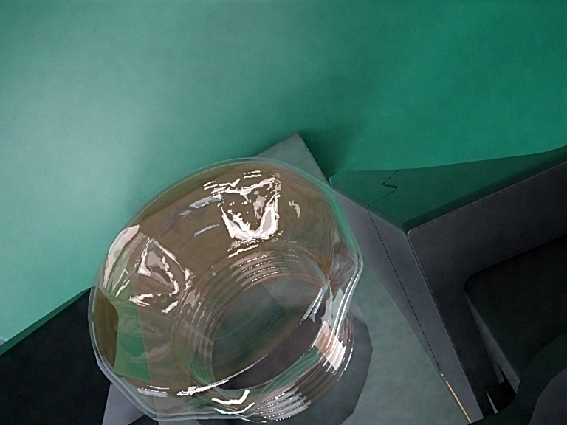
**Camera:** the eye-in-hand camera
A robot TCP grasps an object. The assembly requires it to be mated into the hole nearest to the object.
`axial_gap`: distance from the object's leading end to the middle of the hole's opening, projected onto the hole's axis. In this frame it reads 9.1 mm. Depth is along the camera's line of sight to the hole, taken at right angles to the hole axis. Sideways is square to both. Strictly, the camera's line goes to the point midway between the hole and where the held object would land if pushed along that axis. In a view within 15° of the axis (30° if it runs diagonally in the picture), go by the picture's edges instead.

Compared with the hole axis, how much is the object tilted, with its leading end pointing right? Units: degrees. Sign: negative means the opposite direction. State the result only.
-1
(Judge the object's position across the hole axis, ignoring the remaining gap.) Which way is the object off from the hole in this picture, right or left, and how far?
Right, 3.1 mm
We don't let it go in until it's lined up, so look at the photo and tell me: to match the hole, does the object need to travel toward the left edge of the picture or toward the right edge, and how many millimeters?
Toward the left edge, 3.1 mm
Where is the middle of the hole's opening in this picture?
[276, 357]
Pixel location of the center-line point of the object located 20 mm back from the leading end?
[246, 307]
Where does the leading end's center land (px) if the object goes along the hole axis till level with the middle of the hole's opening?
[289, 355]
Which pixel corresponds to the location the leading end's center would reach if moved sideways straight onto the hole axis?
[263, 344]
